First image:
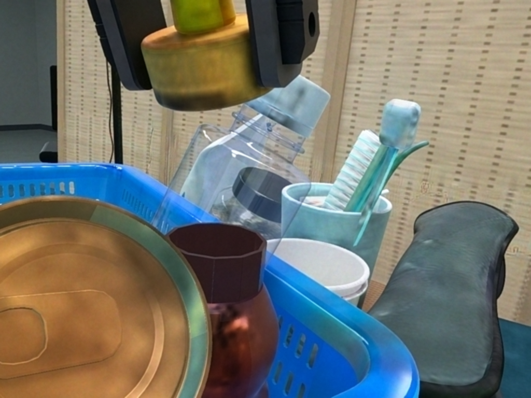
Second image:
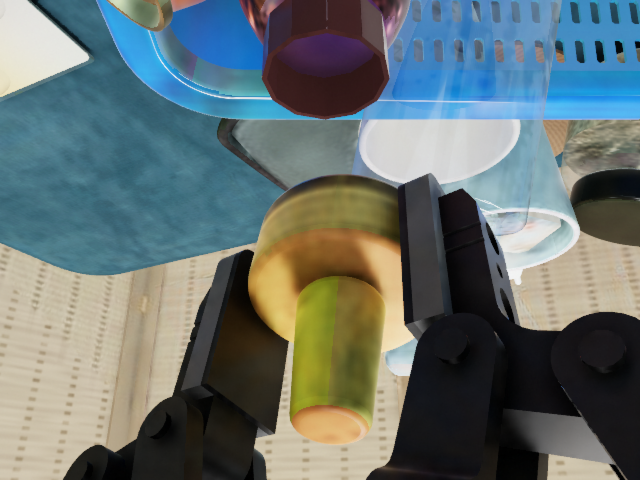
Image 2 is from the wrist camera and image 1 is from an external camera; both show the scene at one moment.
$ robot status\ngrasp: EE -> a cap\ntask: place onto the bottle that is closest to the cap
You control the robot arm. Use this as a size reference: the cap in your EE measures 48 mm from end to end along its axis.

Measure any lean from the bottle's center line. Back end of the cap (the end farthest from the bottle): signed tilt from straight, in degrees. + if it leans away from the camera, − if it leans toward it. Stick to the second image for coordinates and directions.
-21°

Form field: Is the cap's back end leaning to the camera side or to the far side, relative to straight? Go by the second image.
The back end leans 21° to the camera side.

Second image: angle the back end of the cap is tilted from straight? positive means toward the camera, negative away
+21°

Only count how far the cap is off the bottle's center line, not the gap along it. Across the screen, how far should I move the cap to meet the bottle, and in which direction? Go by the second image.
4.5 mm to the left

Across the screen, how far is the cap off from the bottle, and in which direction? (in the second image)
4.5 mm to the right

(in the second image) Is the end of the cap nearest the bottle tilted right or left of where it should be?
right

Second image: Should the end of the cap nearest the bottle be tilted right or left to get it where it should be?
left

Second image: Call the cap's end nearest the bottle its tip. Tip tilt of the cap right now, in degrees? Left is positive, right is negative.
-5°
